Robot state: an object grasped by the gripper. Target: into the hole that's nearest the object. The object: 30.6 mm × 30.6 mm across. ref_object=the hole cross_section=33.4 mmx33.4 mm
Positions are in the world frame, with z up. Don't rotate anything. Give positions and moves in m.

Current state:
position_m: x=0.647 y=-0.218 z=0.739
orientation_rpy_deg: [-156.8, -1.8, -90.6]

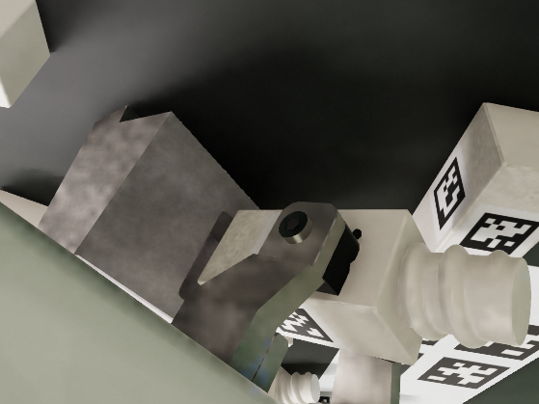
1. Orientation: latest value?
[-156.8, -1.8, -90.6]
